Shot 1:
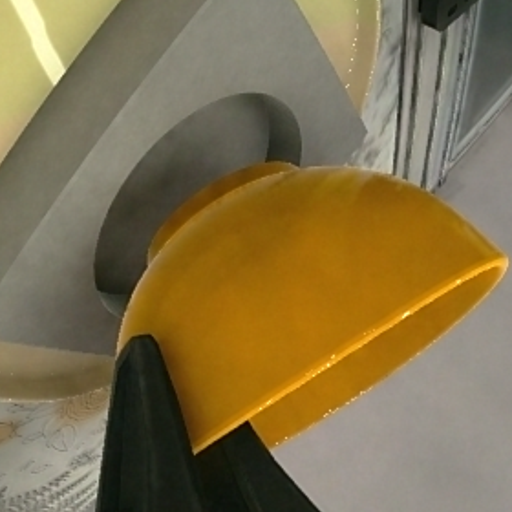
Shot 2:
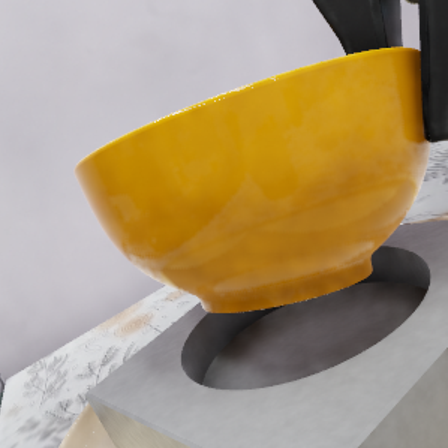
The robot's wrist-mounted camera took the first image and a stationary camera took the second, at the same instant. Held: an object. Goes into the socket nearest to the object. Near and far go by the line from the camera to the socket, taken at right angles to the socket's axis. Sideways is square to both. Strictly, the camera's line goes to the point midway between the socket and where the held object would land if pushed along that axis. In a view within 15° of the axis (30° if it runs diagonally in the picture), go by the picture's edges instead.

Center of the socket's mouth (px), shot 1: (209, 217)
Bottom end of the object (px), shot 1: (228, 225)
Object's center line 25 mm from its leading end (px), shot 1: (272, 293)
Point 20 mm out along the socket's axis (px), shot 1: (253, 253)
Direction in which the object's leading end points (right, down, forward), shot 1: [-0.48, -0.76, 0.44]
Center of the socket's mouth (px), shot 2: (291, 310)
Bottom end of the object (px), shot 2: (283, 289)
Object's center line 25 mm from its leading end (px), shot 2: (260, 217)
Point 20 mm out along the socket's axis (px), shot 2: (263, 260)
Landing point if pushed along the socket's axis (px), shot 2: (297, 314)
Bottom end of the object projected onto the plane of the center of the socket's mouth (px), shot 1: (206, 207)
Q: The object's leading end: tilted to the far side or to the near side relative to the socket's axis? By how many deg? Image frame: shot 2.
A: 12 deg to the near side
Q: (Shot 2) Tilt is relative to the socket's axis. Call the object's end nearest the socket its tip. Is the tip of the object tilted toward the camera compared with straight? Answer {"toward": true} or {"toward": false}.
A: {"toward": true}
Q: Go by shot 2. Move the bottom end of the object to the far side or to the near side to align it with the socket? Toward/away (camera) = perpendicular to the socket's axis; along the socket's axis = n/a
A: Far side
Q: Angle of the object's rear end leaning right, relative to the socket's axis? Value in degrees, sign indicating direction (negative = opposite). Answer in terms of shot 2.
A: 11
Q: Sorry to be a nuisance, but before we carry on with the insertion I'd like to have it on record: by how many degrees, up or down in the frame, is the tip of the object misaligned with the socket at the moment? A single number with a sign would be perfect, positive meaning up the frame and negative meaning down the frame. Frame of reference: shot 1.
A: +16°
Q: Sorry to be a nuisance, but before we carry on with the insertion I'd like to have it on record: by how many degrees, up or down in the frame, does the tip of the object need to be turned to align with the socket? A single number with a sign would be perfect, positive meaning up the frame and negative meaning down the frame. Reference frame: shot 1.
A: -16°
